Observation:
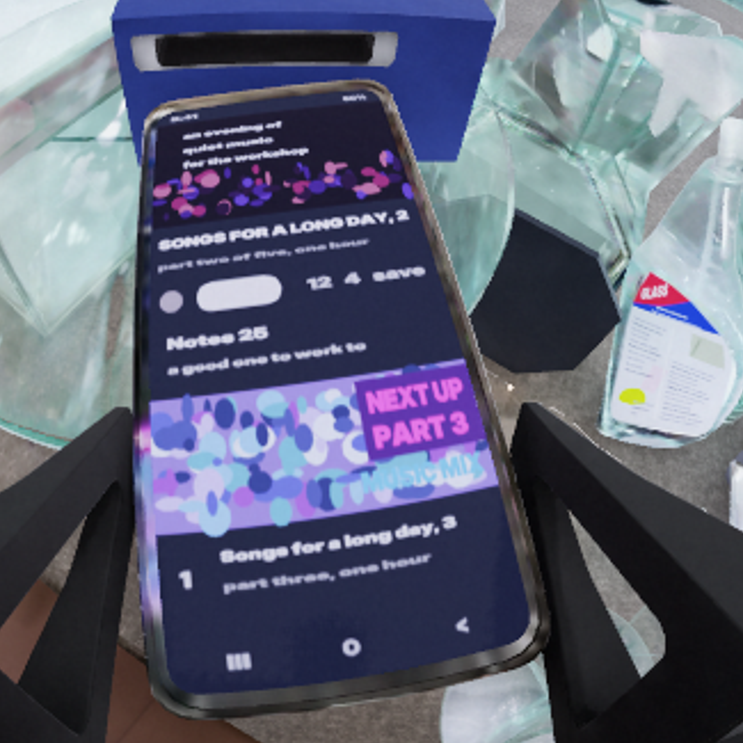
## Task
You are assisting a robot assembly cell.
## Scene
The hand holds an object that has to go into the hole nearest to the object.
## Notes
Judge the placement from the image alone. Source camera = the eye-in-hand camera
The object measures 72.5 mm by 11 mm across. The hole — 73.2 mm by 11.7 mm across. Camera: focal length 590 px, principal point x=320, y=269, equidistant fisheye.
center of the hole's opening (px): x=264, y=48
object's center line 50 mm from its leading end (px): x=284, y=228
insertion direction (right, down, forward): [-0.09, -0.79, 0.60]
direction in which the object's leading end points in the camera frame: [-0.15, -0.81, 0.56]
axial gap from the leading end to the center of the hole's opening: 27 mm
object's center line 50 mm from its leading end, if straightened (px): x=272, y=224
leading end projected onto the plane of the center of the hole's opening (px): x=265, y=54
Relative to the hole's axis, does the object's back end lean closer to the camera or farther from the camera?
farther
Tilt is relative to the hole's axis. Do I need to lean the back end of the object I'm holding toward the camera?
Yes.
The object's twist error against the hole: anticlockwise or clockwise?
The twist error is anticlockwise.
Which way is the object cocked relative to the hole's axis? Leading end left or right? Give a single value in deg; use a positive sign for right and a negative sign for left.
-3
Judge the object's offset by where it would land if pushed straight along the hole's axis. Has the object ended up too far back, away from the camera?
Yes
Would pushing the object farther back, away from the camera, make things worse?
Yes
